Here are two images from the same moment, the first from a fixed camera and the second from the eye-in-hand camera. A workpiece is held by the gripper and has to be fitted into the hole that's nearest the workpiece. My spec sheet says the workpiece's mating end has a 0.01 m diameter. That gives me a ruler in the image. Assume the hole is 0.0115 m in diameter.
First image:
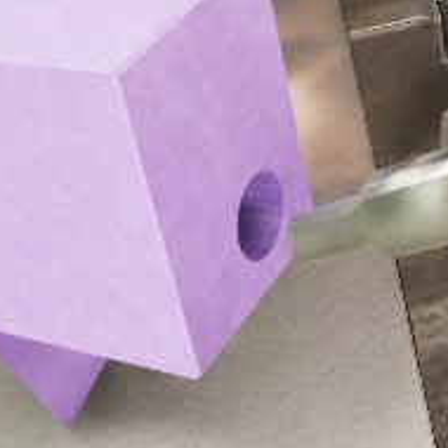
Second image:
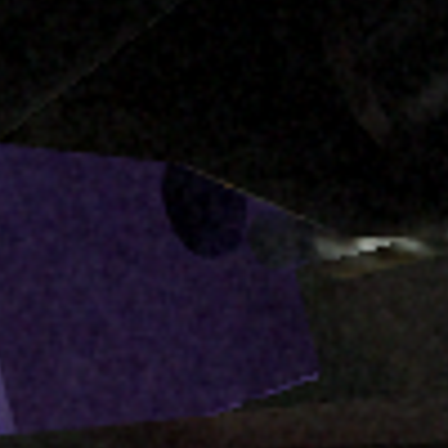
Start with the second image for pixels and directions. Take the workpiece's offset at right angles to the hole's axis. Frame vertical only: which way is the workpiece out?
Toward the bottom
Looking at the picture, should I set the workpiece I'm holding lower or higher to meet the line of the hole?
higher
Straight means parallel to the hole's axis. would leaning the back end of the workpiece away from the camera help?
yes
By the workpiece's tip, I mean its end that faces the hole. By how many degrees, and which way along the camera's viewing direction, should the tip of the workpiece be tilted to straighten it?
24.4° toward the camera
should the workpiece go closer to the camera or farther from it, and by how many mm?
farther from the camera, 1.7 mm
